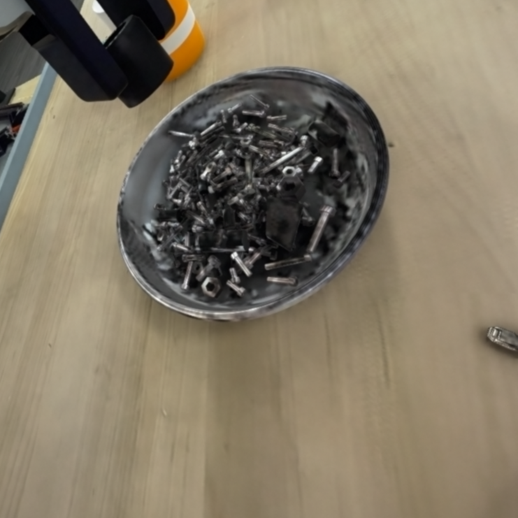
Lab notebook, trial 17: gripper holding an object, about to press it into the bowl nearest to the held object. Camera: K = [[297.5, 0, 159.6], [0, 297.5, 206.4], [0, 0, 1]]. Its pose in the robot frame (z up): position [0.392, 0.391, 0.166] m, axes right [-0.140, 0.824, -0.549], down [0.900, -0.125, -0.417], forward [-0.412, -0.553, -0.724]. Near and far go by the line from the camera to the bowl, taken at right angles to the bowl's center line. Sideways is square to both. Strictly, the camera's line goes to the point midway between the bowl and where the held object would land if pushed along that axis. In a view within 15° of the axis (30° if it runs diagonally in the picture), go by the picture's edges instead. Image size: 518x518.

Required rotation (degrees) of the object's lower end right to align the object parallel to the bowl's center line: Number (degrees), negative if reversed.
-2

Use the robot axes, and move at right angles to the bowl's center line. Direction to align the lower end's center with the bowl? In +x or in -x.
-x

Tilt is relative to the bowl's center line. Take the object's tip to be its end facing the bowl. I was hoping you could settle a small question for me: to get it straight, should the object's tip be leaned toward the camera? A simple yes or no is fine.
No

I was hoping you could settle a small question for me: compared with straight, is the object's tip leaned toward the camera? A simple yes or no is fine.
Yes

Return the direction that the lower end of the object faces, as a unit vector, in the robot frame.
[0.19, 0.18, -0.97]

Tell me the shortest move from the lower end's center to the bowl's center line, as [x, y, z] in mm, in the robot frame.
[-10.2, -8.6, 0.0]

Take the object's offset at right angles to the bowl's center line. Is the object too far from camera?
No

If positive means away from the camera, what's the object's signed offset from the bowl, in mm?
-13 mm

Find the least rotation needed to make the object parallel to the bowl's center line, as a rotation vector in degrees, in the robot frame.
[-10, 11, 0]

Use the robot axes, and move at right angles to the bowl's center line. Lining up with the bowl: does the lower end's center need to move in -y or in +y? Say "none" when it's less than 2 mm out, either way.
-y

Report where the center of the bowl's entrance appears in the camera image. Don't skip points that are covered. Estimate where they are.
(219, 174)

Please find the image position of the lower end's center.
(149, 83)

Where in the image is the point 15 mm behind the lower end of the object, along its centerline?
(115, 44)

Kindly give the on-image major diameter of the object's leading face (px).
65 px

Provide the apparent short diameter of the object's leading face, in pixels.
17 px

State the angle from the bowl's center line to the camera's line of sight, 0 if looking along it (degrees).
40°

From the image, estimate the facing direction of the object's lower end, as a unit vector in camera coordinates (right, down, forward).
[0.65, 0.55, 0.53]

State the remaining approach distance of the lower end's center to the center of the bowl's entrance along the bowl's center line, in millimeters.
74 mm

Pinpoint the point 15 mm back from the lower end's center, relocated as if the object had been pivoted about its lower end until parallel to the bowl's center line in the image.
(119, 46)

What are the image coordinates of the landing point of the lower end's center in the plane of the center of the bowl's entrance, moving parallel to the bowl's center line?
(233, 189)

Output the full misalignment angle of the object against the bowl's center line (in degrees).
15°
